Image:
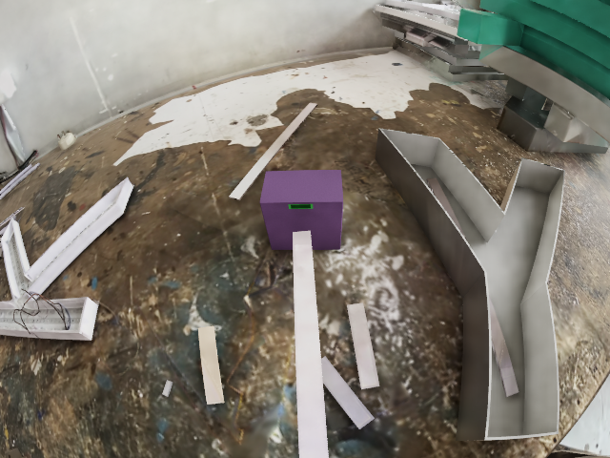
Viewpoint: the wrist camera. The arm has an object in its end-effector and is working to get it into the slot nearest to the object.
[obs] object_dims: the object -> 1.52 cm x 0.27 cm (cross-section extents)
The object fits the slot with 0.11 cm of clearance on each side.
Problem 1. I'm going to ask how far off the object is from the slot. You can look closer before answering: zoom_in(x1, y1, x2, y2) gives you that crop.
zoom_in(230, 180, 350, 300)
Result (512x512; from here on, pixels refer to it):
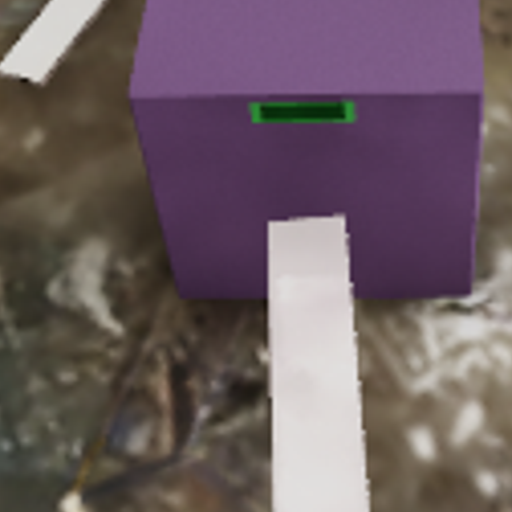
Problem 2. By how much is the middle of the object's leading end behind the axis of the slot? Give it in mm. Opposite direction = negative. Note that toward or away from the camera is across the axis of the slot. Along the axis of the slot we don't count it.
8.6
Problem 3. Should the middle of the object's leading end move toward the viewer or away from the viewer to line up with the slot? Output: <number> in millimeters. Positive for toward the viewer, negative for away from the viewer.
8.6
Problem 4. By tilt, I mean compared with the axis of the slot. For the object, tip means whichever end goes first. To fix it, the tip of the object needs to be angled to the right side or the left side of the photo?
It needs to be angled to the right side.
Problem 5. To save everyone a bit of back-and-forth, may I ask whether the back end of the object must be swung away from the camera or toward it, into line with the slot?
Away
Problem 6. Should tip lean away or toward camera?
toward
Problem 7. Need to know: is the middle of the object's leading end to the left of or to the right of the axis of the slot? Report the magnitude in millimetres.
Right, 2.2 mm
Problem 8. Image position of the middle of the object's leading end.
[306, 223]
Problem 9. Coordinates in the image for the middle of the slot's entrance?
[302, 112]
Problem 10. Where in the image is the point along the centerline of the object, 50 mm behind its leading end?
[317, 424]
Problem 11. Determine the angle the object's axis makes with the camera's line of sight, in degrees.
43 degrees
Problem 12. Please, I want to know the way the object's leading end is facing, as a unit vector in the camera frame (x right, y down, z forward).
[-0.04, -0.67, 0.74]
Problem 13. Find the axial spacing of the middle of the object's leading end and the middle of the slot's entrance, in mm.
22.0 mm
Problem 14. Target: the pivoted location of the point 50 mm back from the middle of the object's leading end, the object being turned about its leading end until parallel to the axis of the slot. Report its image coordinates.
[294, 447]
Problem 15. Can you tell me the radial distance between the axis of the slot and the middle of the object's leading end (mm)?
8.9 mm
